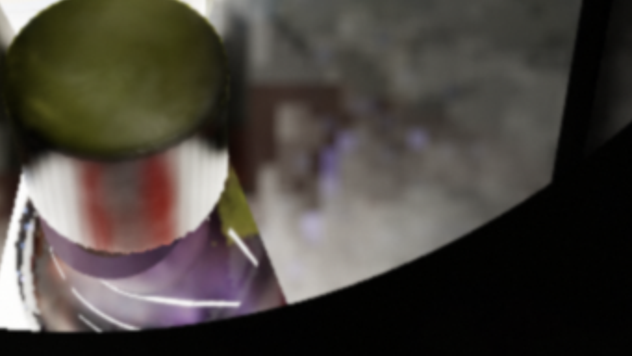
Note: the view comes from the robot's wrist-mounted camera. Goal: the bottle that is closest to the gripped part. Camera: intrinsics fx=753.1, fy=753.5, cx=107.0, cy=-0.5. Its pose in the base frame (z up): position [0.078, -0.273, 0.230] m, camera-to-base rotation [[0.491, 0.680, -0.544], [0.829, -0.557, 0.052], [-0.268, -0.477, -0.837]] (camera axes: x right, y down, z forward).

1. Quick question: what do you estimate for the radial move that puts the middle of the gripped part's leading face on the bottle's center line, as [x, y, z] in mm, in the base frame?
[0.8, -4.4, 0.0]
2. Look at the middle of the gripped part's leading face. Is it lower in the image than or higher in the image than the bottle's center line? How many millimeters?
2.9 mm higher
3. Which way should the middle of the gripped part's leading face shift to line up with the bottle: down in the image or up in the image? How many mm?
2.9 mm down
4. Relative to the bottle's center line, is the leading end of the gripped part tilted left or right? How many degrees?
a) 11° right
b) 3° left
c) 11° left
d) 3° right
c
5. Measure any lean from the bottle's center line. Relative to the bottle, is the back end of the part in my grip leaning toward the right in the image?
Yes
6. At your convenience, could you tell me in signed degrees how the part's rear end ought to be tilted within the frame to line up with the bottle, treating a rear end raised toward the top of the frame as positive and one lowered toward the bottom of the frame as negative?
-16°
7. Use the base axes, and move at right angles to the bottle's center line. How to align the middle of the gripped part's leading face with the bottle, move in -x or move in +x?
+x
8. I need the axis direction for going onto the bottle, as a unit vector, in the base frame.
[0.00, 0.00, -1.00]
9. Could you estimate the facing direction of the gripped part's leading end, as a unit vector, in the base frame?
[0.14, -0.30, -0.94]
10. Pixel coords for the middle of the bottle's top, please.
(114, 196)
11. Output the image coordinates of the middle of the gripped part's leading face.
(125, 159)
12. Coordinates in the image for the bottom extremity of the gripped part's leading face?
(124, 255)
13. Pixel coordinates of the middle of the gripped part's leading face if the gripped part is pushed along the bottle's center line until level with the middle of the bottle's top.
(136, 174)
